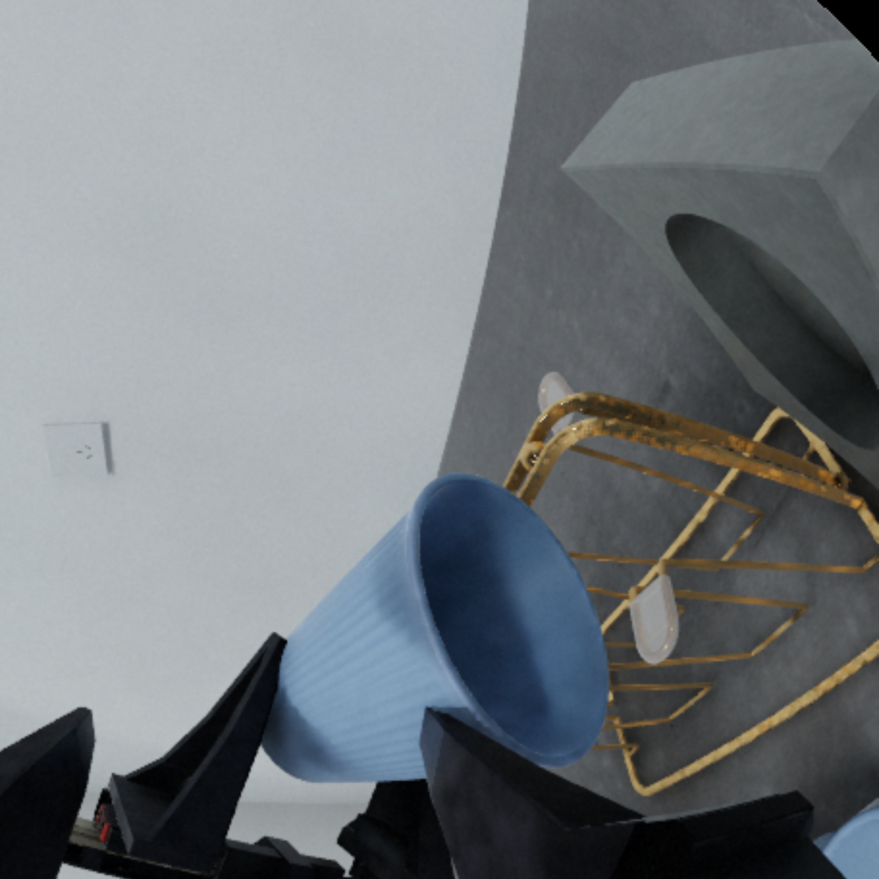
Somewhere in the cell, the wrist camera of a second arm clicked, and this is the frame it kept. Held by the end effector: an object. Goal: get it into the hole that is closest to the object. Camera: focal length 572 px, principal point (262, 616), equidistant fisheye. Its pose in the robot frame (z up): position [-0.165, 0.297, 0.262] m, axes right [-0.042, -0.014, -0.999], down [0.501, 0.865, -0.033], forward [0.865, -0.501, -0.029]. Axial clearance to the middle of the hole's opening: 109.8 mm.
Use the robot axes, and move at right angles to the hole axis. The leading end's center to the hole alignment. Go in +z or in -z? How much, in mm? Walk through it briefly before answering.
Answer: Move down in the image ≈ -5.3 mm, along [0.13, 0.79, -0.60]
Move away from the camera ≈ 37.6 mm, along [0.50, -0.58, -0.65]
z: -5.3 × -0.6 + 37.6 × -0.65 = -21.3 mm
=> -z, 21.3 mm

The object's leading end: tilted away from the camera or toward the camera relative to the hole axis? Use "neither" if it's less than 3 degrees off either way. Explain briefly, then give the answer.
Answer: If it were straight, the object would be seen about 108° from end-on
It's seen about 119° from end-on
Its rear end leans 119 - 108 = 11° away from the camera, so its leading end points toward the camera
=> toward

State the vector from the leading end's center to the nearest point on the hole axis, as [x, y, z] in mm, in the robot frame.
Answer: [18.0, -26.0, -21.1]

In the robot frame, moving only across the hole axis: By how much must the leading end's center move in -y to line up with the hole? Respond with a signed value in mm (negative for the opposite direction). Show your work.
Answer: Move down in the image ≈ -5.3 mm, along [0.13, 0.79, -0.60]
Move away from the camera ≈ 37.6 mm, along [0.50, -0.58, -0.65]
y: -5.3 × 0.79 + 37.6 × -0.58 = -26.0 mm
=> 26.0

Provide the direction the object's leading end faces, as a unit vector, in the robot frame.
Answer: [-0.90, 0.06, -0.44]

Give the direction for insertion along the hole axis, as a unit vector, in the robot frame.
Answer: [-0.86, -0.22, -0.47]

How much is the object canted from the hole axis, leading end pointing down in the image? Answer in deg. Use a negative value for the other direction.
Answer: 11

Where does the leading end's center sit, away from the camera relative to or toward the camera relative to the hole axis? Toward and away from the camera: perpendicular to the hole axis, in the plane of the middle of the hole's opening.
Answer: toward

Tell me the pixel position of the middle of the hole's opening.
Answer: (777, 331)

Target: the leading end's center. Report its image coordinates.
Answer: (529, 608)

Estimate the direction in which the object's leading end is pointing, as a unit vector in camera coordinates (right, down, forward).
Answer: [0.47, -0.38, -0.80]

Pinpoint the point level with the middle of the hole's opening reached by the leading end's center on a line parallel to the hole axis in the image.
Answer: (819, 313)

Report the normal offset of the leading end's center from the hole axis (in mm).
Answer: 38.0 mm
